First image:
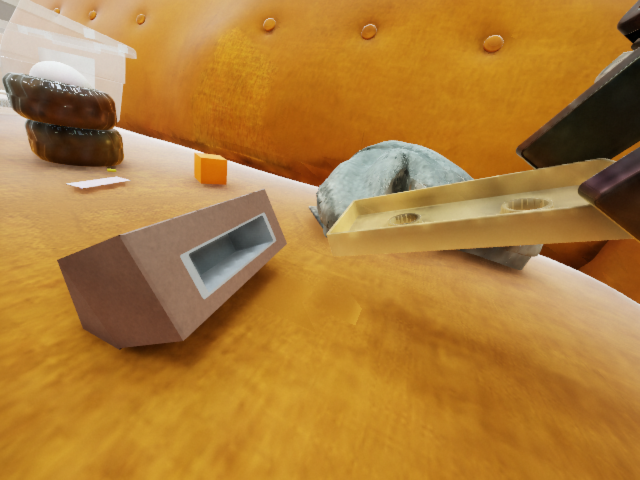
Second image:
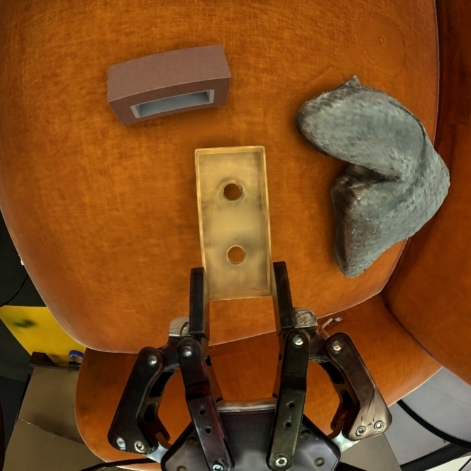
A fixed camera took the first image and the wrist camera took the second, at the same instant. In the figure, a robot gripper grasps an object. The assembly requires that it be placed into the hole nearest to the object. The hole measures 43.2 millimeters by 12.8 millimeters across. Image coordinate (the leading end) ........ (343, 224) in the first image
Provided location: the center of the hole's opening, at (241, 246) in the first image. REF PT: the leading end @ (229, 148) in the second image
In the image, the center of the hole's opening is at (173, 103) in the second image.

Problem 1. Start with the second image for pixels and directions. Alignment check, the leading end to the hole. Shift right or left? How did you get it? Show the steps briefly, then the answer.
Leading end at (229, 148), hole at (173, 103)
Gap along the axis ≈ 32.6 mm
Pushed straight in, it lands at (218, 103)
Its miss has a component of 44.6 px right
Scale that way ≈ 1.67 px/mm
Offset = 44.6 / 1.67 = 26.7 mm
So: Left

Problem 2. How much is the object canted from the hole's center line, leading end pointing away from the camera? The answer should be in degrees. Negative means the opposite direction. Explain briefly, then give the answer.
If it were straight, the object would be seen about 69° from end-on
It's seen about 73° from end-on
Its tail end leans 73 - 69 = 4° away from the camera, so its leading end points toward the camera
So: -4

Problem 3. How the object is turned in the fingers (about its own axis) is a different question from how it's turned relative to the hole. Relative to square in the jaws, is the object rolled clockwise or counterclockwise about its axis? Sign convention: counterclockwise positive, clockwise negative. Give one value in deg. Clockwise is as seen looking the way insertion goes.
-3

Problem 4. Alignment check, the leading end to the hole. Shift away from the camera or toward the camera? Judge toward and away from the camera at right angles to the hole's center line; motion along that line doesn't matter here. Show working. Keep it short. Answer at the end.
The second image: leading end at (229, 148), hole at (173, 103)
The first image: leading end at (343, 224), hole at (241, 246)
Let g be the gap along the axis, d the offset away from the second image's camera, and s the offset to the right in the second image
s ≈ 26.7 mm
In the second image it looks 31.5 mm out along the axis: 0.82 g + 0.57 d - 0.06 s = 31.5
In the first image it looks 3.3 mm across the axis (down is positive): 0.96 d - 0.29 s = 3.3
Solving: g = 32.4 mm, d = 11.5 mm
So: Toward

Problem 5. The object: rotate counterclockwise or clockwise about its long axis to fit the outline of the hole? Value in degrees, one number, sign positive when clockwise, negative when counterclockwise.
5

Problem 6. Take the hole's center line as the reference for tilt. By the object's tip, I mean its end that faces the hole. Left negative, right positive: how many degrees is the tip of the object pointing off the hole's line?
9°

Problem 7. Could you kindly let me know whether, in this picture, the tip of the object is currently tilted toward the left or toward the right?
The tip is tilted toward the right.
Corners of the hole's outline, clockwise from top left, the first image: (188, 254), (262, 215), (273, 241), (208, 292)
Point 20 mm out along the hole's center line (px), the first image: (287, 232)
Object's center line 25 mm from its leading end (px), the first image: (403, 217)
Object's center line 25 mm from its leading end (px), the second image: (232, 190)
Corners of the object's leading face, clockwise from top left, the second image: (194, 148), (264, 145), (262, 150), (196, 153)
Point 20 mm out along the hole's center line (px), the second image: (177, 131)
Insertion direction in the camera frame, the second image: [-0.22, -0.98, 0.01]
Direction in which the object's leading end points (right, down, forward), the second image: [-0.06, -1.00, -0.07]
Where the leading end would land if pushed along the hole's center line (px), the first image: (281, 241)

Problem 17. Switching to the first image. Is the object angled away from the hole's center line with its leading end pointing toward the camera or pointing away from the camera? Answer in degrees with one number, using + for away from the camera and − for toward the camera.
7
